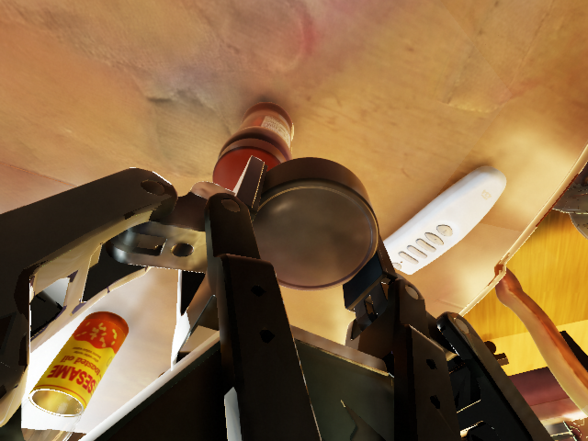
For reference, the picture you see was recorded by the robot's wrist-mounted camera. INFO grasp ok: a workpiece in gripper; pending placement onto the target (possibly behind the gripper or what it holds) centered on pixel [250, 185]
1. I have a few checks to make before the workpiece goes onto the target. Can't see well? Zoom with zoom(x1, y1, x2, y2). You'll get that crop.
zoom(110, 50, 410, 350)
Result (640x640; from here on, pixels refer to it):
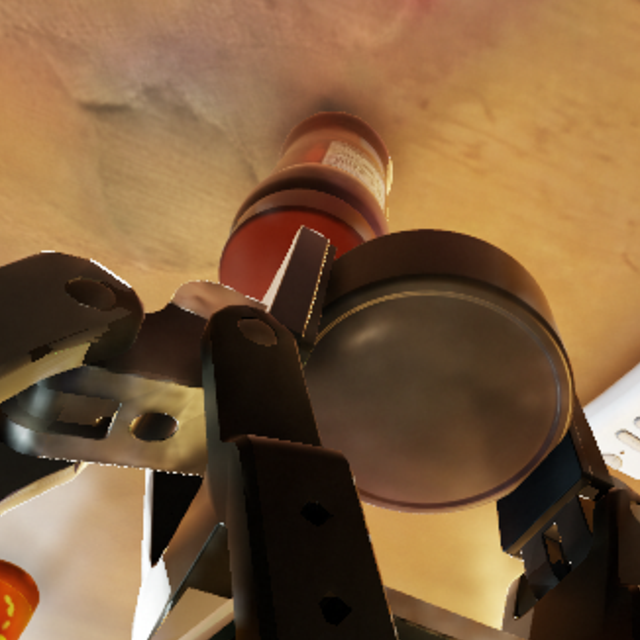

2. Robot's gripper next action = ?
Move the workpiece 28 mm left and 9 mm to the far side. Then push it straight on.
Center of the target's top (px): [299, 288]
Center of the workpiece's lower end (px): [423, 351]
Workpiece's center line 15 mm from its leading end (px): [425, 398]
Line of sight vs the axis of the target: 27°
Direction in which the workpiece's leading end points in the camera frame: [0.03, -0.55, 0.83]
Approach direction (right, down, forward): [0.01, -0.54, 0.84]
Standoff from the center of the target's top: 38 mm
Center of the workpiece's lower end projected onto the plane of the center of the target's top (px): [418, 269]
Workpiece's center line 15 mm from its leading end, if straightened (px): [427, 396]
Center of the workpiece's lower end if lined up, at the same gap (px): [273, 374]
